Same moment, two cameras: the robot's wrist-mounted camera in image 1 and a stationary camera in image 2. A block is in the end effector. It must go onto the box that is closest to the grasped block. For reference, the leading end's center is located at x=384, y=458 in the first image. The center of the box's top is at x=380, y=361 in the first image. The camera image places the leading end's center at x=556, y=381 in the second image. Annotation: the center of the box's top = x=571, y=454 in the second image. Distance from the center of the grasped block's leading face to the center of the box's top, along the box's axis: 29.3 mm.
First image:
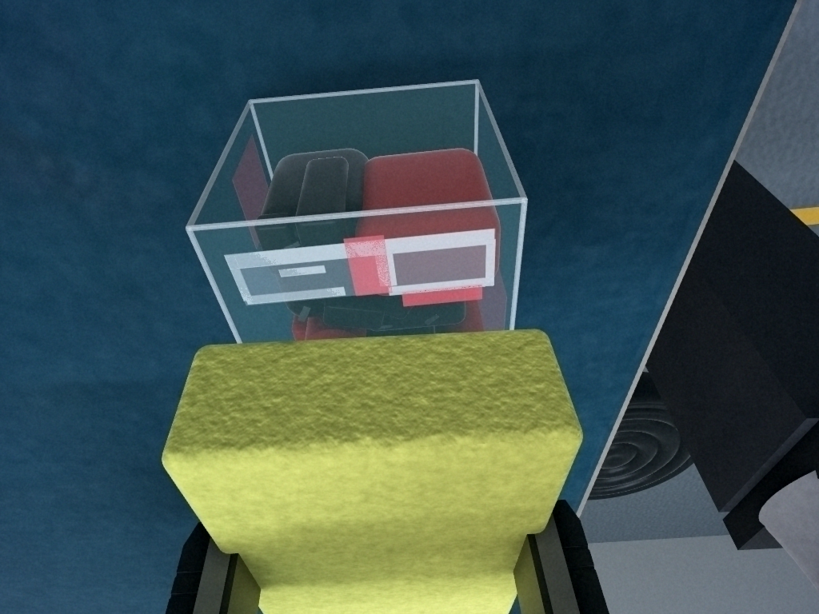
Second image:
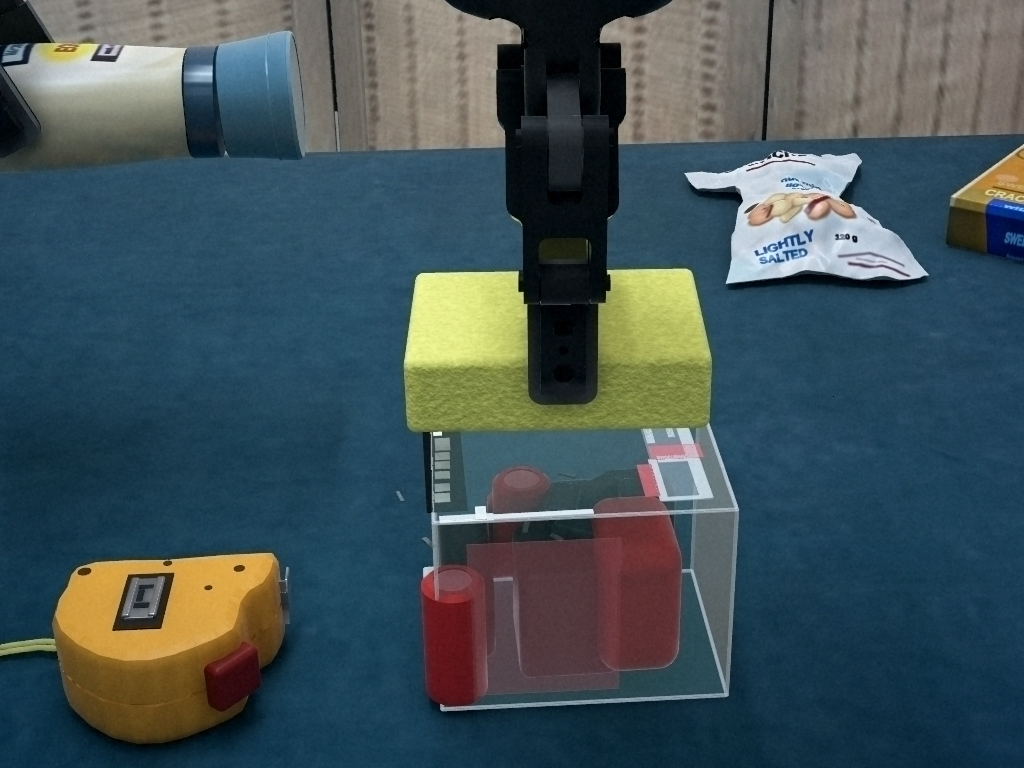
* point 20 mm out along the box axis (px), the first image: x=380, y=417
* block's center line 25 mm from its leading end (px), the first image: x=386, y=557
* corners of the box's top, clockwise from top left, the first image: x=180, y=227, x=530, y=197, x=503, y=444, x=288, y=460
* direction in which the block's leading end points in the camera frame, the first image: [-0.06, -0.69, 0.73]
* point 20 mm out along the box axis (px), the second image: x=571, y=404
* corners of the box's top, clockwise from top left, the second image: x=421, y=407, x=701, y=395, x=741, y=508, x=424, y=523
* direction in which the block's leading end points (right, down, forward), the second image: [0.02, 0.88, 0.48]
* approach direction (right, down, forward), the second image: [0.02, 0.89, 0.46]
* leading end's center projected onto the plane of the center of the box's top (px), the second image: x=556, y=456
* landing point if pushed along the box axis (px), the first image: x=383, y=372
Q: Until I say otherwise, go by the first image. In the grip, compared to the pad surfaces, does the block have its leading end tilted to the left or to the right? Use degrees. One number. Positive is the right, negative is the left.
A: 0
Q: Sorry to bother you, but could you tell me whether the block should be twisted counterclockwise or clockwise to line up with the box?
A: Counterclockwise
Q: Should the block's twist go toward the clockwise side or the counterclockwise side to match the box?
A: counterclockwise
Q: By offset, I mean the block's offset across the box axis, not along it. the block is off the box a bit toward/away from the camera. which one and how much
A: away, 5.3 mm
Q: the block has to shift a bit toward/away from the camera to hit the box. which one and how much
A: toward, 5.3 mm
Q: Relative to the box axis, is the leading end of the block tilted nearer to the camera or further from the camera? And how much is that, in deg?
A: 0°
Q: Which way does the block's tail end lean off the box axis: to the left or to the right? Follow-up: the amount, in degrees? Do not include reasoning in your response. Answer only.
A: right, 1°
